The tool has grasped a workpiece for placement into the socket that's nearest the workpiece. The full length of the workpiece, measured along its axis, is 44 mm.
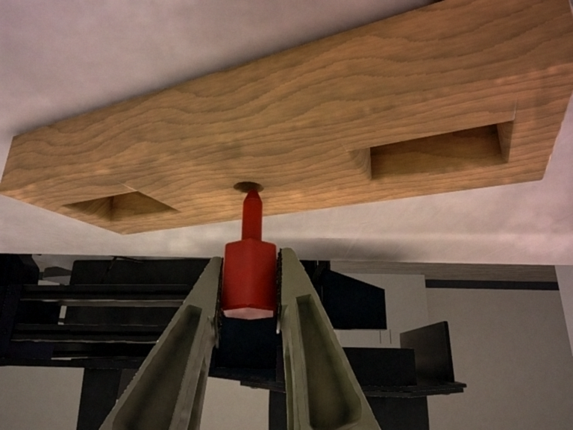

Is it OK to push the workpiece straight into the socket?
Not yet. Tilt the workpiece's tail end 7.2° away from the camera, pivoting on its leading end. Shift the workpiece 1.7 mm left. Then slide it straight in.
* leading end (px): (253, 190)
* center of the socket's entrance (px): (248, 187)
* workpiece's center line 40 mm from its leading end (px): (249, 301)
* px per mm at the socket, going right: 2.8
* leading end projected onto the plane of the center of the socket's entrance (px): (253, 187)
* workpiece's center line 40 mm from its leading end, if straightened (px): (247, 303)
